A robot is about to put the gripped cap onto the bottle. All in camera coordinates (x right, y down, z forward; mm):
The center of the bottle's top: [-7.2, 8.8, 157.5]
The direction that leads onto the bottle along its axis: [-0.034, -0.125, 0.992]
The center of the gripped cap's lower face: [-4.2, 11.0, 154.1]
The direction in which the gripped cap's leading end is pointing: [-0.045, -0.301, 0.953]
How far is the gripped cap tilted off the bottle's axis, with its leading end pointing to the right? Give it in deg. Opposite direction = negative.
-1
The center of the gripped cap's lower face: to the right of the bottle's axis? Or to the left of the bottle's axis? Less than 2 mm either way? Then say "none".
right
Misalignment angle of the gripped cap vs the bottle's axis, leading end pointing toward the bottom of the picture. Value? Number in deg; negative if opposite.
-10
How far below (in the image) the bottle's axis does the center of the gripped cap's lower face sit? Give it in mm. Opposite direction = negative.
+1.8
